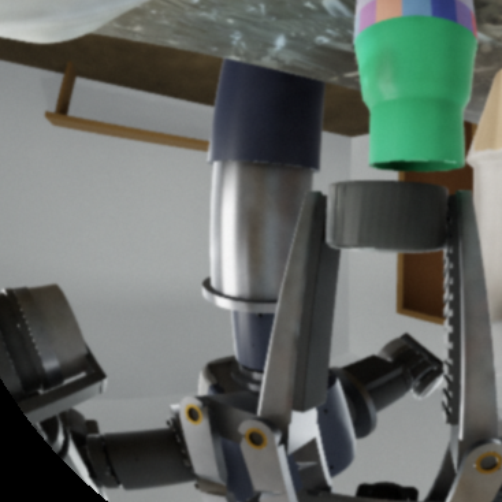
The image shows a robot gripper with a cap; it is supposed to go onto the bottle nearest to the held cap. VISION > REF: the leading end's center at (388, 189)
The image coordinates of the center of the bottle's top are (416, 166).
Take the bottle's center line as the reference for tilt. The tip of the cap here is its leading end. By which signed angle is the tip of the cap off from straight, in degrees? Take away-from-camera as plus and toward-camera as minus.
+4°

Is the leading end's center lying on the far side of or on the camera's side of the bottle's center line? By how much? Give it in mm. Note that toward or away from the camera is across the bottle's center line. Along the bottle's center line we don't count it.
Can't tell exactly from this view: probably between 1 mm to the camera's side and 13 mm to the far side. A closer look or another angle would help.

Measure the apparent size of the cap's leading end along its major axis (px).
121

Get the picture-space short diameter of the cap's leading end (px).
15

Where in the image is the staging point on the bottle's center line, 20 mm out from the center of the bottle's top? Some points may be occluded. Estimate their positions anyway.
(416, 235)

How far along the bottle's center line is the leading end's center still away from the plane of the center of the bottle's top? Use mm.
7 mm

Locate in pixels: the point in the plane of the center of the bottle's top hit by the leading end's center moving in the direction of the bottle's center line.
(388, 167)
